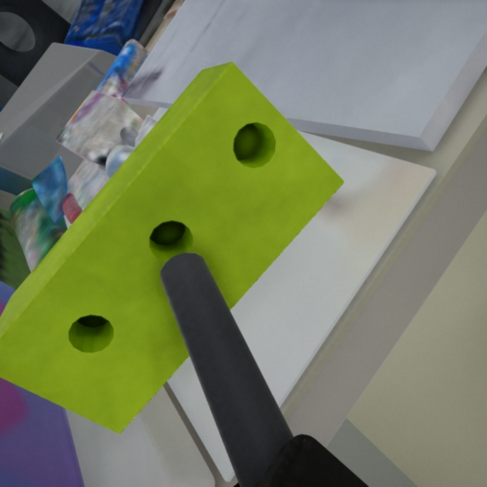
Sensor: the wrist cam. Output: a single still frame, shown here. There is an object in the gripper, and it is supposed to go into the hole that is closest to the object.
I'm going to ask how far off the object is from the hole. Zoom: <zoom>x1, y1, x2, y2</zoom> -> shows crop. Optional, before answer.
<zoom>70, 160, 360, 450</zoom>
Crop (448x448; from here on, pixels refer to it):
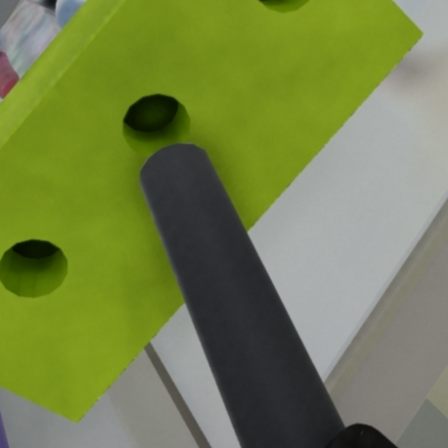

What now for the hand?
Tilt the object's rear end 3° left and 25° toward the camera, pivoting on its leading end. Then guide it straight in.

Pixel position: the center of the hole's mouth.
(156, 126)

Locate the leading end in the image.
(173, 166)

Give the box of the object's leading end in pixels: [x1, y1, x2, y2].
[137, 139, 207, 192]

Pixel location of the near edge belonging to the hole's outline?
(145, 95)

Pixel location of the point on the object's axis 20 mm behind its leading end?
(231, 298)

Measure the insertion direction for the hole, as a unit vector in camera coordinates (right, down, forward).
[-0.27, -0.32, 0.91]

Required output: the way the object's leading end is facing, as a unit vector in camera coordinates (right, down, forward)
[-0.40, -0.65, 0.65]

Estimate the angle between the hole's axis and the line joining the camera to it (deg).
20

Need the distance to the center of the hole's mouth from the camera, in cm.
9.6 cm

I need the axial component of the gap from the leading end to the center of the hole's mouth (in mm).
16

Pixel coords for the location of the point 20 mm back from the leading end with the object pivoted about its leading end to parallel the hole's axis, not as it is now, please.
(202, 245)

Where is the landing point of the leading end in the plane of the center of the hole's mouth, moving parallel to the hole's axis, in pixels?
(158, 126)
